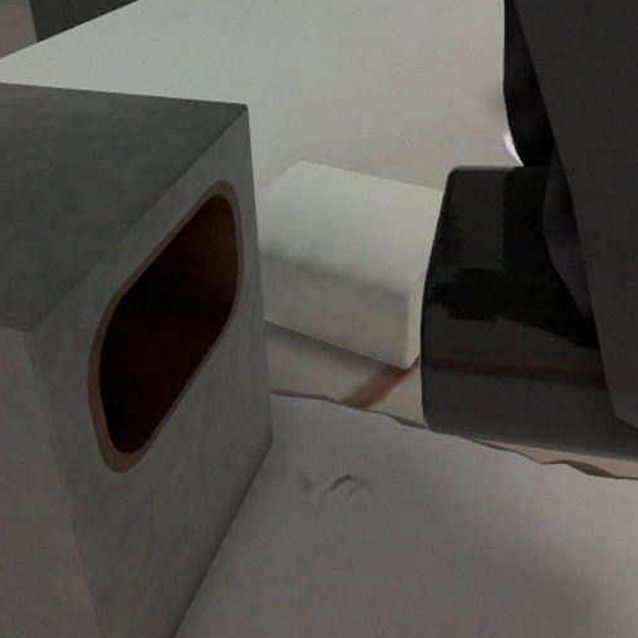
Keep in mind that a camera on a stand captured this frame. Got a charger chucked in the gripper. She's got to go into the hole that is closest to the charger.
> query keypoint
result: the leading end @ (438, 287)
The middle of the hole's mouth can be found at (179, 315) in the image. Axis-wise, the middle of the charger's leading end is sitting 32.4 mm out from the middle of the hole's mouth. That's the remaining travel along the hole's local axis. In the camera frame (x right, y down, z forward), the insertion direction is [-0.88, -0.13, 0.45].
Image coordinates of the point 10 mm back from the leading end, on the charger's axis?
(531, 294)

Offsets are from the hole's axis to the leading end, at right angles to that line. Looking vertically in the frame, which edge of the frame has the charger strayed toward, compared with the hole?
The top edge

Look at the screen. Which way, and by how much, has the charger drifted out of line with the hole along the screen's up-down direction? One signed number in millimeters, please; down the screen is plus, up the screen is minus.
-9.8 mm

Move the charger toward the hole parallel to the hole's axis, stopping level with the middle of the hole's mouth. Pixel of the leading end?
(192, 243)

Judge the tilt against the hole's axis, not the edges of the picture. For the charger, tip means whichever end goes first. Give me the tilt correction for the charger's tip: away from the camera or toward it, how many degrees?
Away from the camera, 2°

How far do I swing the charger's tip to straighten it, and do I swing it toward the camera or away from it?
2°, away from the camera

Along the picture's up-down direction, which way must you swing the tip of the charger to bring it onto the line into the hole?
Upward

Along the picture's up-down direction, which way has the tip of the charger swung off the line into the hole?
Downward

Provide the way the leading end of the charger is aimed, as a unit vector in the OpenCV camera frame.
[-0.91, -0.03, 0.41]
